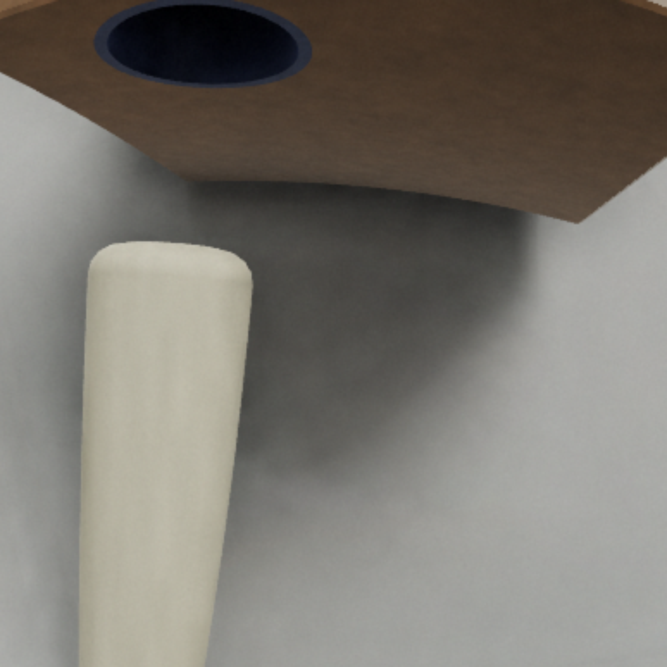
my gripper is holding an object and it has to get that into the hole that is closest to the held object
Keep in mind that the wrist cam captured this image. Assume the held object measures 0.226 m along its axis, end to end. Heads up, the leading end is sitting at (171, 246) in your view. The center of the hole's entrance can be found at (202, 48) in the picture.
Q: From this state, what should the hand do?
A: Tilt the object's rear end 4° toward the camera, pivoting on its leading end. Shift the object 1.9 mm right and 2.8 mm toward the camera. Then guide it straight in.
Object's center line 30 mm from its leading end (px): (150, 555)
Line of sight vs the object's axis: 86°
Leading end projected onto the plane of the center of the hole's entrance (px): (180, 61)
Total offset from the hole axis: 3.4 mm
